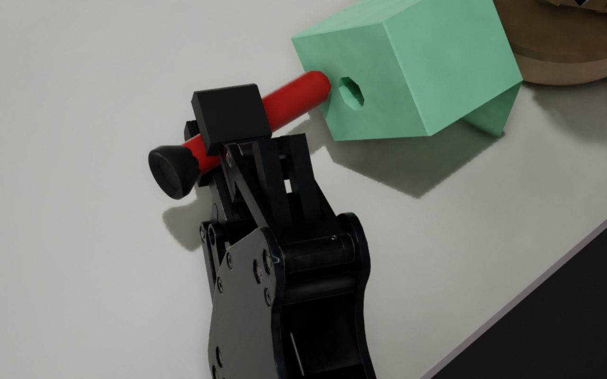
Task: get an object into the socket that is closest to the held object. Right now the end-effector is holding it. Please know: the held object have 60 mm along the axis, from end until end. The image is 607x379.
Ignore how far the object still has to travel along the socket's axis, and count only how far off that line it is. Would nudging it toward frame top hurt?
Yes
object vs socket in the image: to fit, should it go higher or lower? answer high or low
low
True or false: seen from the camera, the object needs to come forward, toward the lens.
True
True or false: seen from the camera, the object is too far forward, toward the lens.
False
